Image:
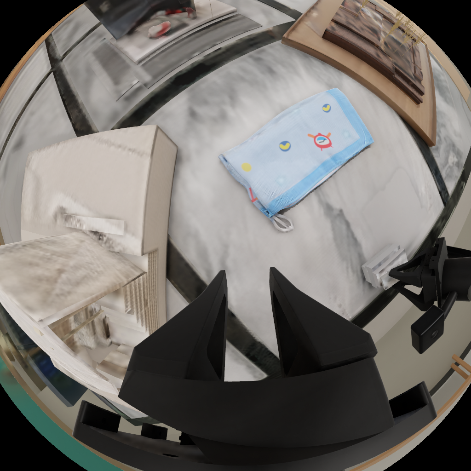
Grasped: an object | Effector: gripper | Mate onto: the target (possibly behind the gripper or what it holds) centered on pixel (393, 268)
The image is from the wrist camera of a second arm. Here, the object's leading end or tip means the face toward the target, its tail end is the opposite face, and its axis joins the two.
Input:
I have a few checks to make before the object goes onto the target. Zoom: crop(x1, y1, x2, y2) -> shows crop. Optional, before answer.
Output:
crop(340, 220, 450, 330)
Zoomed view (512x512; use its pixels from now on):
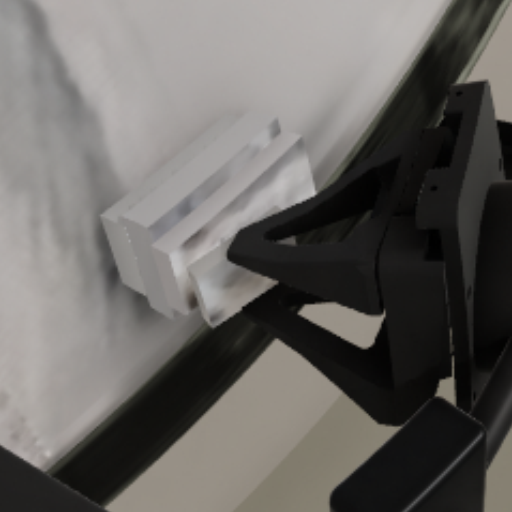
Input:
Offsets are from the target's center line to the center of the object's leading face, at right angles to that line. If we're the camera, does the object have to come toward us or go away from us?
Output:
away from us
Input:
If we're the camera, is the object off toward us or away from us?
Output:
toward us
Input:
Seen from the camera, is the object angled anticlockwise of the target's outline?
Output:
Yes
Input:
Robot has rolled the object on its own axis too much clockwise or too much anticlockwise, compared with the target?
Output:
anticlockwise
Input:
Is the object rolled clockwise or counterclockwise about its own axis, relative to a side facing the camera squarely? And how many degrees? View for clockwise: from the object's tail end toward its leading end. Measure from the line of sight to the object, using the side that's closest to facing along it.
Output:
23 degrees clockwise
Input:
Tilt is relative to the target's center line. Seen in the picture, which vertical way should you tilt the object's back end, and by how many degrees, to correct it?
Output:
Up, 11°
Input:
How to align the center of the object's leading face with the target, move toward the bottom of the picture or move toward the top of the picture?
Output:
Up
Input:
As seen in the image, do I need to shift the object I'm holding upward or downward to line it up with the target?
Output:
upward
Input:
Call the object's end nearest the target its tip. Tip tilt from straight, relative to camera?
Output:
10° away from the camera.
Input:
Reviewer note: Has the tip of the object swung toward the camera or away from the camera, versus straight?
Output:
The tip has swung 10° away from the camera.
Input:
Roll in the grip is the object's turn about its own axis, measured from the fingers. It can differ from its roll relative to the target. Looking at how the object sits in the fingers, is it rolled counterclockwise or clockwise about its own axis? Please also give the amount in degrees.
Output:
1 degree counterclockwise
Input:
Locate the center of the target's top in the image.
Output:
[248, 224]
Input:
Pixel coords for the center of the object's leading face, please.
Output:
[240, 262]
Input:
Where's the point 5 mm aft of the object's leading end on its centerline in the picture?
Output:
[246, 267]
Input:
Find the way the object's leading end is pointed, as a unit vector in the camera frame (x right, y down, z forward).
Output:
[0.26, -0.22, 0.94]
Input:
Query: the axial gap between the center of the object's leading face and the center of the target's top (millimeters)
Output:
7.1
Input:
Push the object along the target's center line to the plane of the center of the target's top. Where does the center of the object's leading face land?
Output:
[228, 256]
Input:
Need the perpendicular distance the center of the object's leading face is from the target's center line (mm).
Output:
14.5
